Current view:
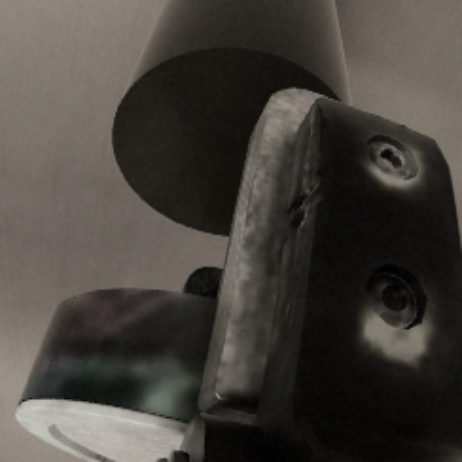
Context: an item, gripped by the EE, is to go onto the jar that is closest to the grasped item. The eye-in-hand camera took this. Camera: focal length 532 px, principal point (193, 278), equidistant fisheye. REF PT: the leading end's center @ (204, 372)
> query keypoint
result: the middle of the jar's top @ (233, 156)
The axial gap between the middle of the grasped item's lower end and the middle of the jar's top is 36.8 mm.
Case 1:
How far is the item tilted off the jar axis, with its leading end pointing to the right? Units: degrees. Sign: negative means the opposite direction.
+5
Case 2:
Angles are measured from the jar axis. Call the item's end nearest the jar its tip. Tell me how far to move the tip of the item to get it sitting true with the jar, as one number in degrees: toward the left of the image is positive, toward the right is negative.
5°
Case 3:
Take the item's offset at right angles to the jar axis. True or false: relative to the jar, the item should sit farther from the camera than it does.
False
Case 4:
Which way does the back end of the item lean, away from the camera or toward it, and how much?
Away from the camera, 6 degrees.
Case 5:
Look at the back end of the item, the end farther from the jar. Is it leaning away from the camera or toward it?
Away
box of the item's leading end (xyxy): [50, 288, 367, 424]
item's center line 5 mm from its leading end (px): (195, 409)
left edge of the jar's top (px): (111, 142)
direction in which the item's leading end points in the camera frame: [0.23, -0.84, 0.48]
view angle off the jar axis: 41°
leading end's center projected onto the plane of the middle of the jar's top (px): (232, 172)
